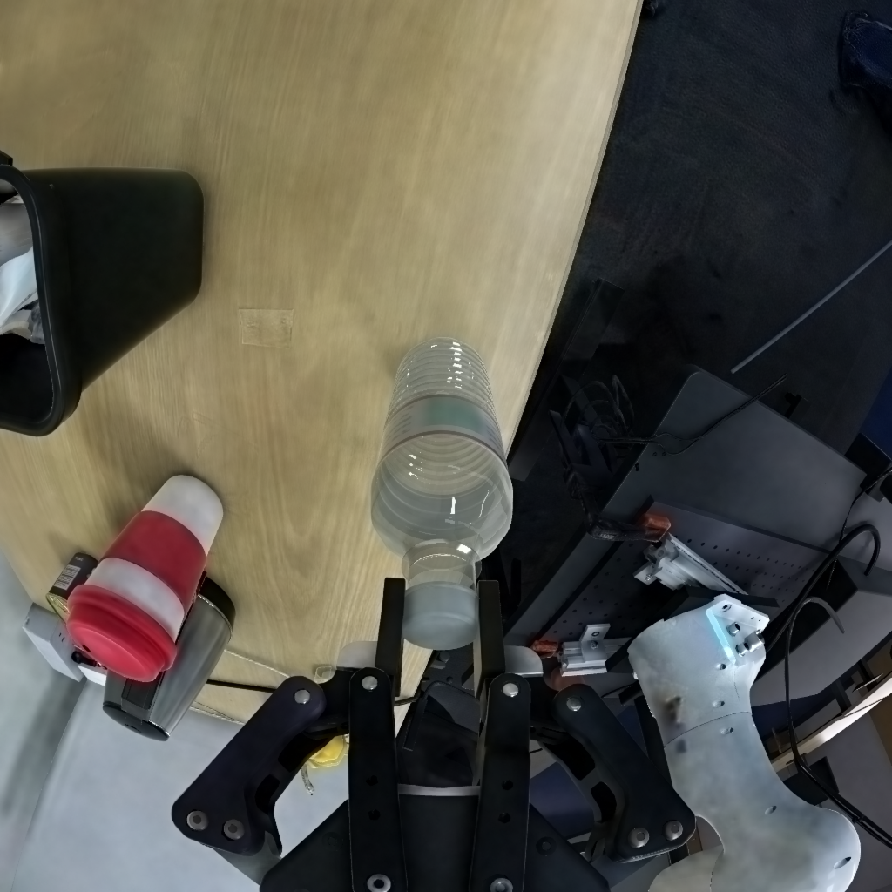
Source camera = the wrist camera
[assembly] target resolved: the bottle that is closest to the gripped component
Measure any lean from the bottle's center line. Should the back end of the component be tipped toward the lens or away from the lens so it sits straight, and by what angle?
Toward the lens, 4°

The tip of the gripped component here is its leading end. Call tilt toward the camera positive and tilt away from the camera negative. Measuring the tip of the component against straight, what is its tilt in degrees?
+4°
